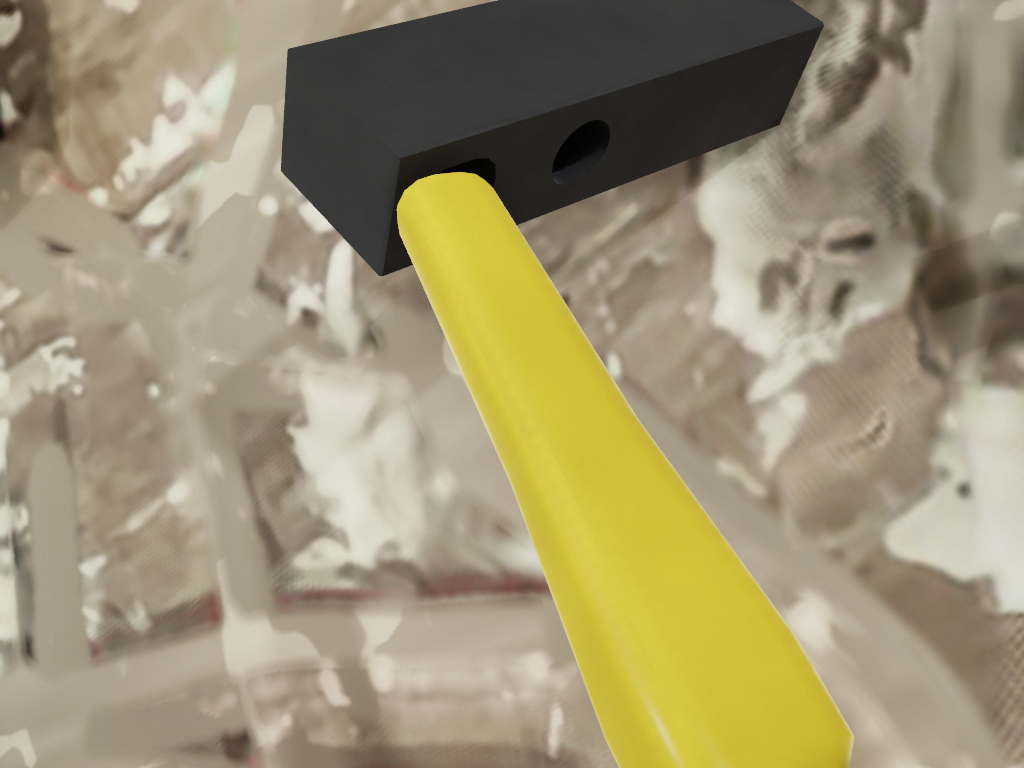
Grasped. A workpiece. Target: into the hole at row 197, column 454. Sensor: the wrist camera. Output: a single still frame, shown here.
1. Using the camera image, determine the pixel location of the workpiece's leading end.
(441, 202)

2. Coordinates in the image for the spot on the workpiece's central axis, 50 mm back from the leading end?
(578, 464)

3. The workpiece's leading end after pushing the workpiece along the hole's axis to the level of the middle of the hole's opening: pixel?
(409, 170)

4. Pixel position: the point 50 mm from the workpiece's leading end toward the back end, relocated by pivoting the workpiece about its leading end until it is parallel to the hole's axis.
(673, 428)

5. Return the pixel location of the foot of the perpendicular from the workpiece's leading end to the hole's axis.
(486, 227)

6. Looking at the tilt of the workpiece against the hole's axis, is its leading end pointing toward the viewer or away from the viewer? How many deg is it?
Away, 12 degrees

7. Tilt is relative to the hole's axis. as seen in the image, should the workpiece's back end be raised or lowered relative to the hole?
it should be raised.

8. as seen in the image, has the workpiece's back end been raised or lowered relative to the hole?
it's been lowered.

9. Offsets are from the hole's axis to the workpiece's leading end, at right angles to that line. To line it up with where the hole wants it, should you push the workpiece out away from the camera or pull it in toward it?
Push out

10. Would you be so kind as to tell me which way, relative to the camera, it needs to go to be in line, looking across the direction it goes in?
Away from the camera
